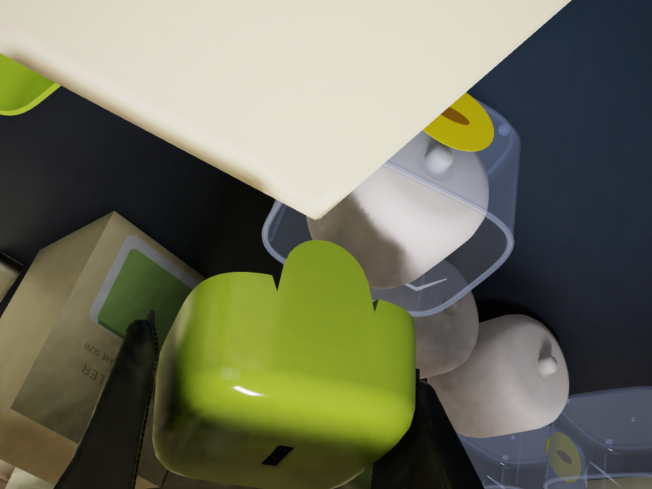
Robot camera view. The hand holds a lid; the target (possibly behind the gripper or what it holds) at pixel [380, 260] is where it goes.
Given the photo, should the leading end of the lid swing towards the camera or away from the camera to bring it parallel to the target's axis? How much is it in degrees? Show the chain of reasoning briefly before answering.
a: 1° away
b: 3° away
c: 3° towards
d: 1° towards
If it were straight, the lid would be seen about 61° from end-on
It's seen about 58° from end-on
Its back end leans 61 - 58 = 3° towards the camera, so its leading end points away from the camera
Answer: c
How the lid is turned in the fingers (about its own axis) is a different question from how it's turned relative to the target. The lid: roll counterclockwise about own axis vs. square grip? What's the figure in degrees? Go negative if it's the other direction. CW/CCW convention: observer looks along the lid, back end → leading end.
0
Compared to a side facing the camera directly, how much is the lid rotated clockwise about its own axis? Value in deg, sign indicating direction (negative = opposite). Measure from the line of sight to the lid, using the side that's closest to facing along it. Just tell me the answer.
18
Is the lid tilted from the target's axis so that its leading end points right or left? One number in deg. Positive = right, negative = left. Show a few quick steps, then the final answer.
Leading end at [283, 304]
30 mm back along its center line: [277, 451]
If it were straight, that would be at [236, 447]
The difference has a component of 40.7 px right
At about 5.73 px/mm, that's 40.7 / 5.73 = 7.1 mm
Its back end leans asin(7.1 / 30) = 14° that way, so its leading end points left
Answer: -14
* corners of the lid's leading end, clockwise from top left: [303, 235], [350, 246], [267, 359], [229, 351]
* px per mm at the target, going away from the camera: 2.7
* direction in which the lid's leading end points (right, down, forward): [0.00, -0.81, 0.59]
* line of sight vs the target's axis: 55°
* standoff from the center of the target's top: 16.0 mm
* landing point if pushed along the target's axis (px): [304, 241]
